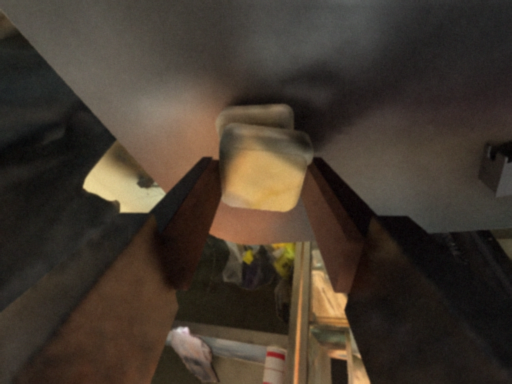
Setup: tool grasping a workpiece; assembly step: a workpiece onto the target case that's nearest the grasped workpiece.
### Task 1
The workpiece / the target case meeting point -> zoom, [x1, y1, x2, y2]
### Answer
[130, 50, 330, 250]
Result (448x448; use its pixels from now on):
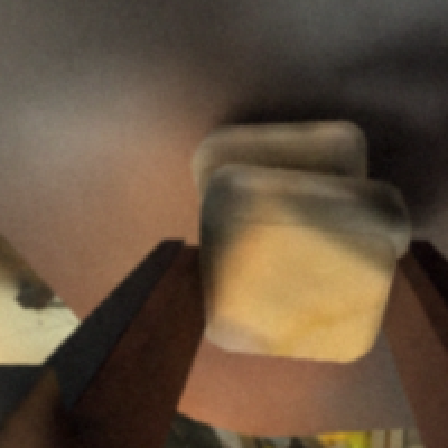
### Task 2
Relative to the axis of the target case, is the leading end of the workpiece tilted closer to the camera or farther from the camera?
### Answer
farther
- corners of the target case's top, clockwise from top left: [189, 162], [350, 158], [353, 292], [222, 287]
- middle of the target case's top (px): [277, 232]
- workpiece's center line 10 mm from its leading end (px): [296, 287]
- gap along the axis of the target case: 7.4 mm
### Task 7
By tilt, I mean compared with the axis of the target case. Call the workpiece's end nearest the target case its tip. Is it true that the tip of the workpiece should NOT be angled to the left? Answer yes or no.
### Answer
yes
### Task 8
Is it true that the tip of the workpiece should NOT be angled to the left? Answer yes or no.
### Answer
yes
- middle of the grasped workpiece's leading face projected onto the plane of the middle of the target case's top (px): [303, 231]
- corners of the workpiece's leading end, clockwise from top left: [207, 157], [410, 181], [363, 326], [206, 310]
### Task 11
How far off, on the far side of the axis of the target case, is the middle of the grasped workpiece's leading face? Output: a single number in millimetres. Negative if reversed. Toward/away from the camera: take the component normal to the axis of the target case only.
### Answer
-2.0
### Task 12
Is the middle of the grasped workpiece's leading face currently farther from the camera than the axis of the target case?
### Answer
no
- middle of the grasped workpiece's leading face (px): [296, 253]
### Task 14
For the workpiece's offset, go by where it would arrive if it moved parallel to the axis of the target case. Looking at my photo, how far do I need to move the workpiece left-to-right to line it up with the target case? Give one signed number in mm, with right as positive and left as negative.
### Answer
-4.9 mm
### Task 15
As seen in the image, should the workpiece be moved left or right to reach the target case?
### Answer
Left
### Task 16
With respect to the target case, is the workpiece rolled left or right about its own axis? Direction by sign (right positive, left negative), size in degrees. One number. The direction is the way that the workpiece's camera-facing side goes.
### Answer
13
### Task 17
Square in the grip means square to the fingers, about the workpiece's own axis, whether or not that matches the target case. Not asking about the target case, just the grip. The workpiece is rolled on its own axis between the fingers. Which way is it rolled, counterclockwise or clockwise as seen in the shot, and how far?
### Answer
Clockwise, 7°
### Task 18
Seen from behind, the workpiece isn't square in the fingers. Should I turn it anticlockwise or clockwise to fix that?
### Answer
anticlockwise
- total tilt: 10 deg
